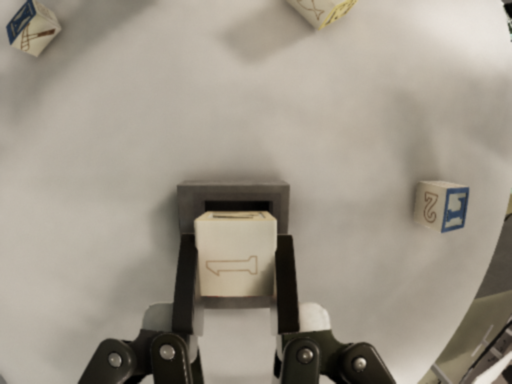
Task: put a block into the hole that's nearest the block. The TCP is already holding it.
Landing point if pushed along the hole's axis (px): (237, 238)
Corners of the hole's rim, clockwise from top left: (201, 200), (273, 200), (271, 265), (204, 266)

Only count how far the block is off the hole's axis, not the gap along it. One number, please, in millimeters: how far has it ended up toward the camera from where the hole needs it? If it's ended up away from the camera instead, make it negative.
-2 mm
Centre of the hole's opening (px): (237, 235)
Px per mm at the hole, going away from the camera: 1.8

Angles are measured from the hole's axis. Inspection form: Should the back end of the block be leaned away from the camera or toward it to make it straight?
The back end should be leaned 9° away from the camera.

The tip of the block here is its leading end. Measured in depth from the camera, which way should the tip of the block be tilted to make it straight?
Toward the camera
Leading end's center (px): (237, 241)
